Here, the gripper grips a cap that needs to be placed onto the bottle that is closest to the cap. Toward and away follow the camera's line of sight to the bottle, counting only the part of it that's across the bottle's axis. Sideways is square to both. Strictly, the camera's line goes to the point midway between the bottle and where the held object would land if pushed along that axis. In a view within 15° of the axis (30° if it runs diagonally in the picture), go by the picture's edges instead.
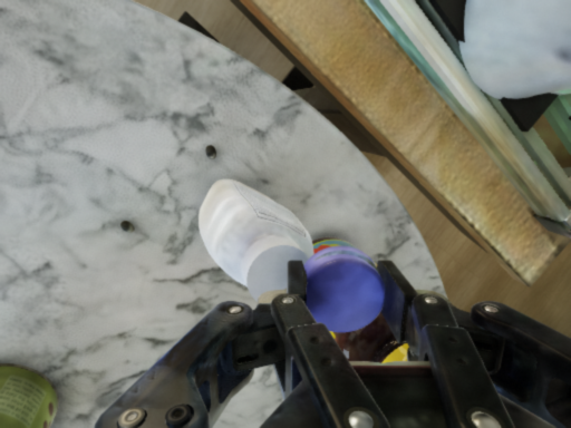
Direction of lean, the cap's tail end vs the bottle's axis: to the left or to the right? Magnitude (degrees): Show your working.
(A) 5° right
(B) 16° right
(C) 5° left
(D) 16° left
Leading end at (338, 281)
10 mm back along its center line: (342, 293)
If it were straight, that would be at (347, 291)
The difference has a component of 5.8 px to the left
At about 2.15 px/mm, that's 5.8 / 2.15 = 2.7 mm
Its tail end leans asin(2.7 / 10) = 16° that way, so its leading end points to the right
Answer: D
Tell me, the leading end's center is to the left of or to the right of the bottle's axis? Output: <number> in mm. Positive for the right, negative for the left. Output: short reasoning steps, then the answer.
Leading end at (338, 281), bottle at (280, 277)
Gap along the axis ≈ 14.3 mm
Pushed straight on, it lands at (327, 269)
Its miss has a component of 42.5 px to the right
Scale that way ≈ 1.93 px/mm
Offset = 42.5 / 1.93 = 22.0 mm
Answer: 22.0
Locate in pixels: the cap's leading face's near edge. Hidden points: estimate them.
(318, 251)
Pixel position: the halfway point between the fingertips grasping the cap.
(338, 277)
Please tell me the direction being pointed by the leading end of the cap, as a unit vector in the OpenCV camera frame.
[-0.01, -0.38, 0.93]
